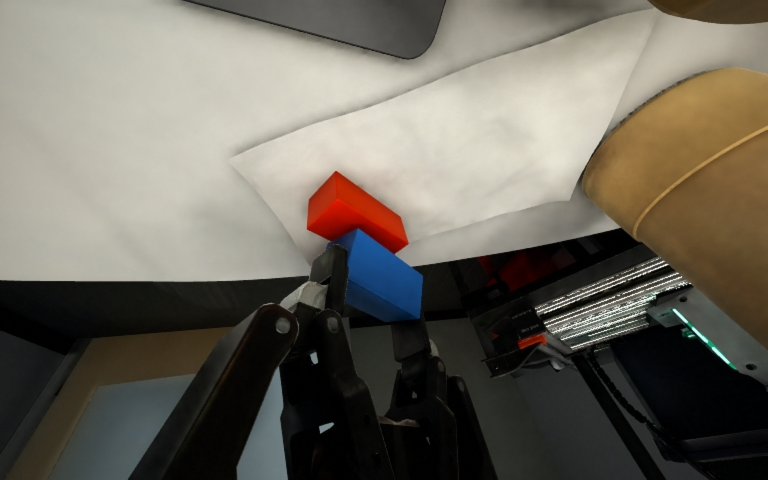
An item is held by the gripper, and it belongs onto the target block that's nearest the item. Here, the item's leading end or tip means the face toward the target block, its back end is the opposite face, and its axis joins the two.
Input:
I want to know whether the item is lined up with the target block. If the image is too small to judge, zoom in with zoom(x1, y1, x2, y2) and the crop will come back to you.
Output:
zoom(270, 170, 510, 410)
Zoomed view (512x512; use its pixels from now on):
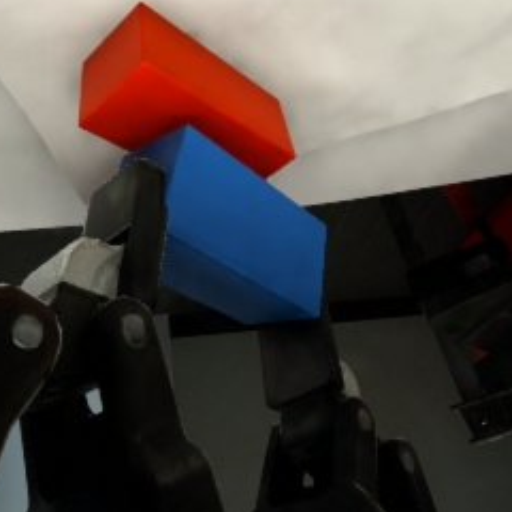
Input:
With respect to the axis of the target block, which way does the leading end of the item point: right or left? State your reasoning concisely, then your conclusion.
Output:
Leading end at (229, 191)
20 mm back along its center line: (216, 254)
If it were straight, that would be at (240, 251)
The difference has a component of 23.9 px left
At about 3.72 px/mm, that's 23.9 / 3.72 = 6.4 mm
Its back end leans asin(6.4 / 20) = 19° that way, so its leading end points right
Answer: right
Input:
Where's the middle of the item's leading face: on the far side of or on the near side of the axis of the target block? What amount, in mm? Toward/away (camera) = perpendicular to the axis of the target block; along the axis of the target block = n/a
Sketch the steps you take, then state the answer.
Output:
Leading end at (229, 191), target block at (196, 144)
Gap along the axis ≈ 8.1 mm
Pushed straight on, it lands at (226, 170)
Its miss has a component of 29.9 px to the far side
Scale that way ≈ 2.2 px/mm
Offset = 29.9 / 2.2 = 13.6 mm
Answer: far side, 13.6 mm
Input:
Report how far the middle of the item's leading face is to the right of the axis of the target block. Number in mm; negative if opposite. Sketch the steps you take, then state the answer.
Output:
Leading end at (229, 191), target block at (196, 144)
Gap along the axis ≈ 8.1 mm
Pushed straight on, it lands at (226, 170)
Its miss has a component of 25.3 px right
Scale that way ≈ 3.42 px/mm
Offset = 25.3 / 3.42 = 7.4 mm
Answer: +7.4
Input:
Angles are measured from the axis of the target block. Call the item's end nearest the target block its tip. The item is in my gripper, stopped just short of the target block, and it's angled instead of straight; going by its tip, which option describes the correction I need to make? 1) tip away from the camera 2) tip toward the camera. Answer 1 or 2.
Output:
1
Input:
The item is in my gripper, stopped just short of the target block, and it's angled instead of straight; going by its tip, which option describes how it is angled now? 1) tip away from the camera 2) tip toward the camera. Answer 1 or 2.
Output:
2
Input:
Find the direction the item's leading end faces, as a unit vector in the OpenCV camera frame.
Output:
[0.16, -0.81, 0.57]
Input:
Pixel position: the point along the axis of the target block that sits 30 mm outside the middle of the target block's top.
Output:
(208, 235)
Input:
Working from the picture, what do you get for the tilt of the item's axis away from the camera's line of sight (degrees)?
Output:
61°
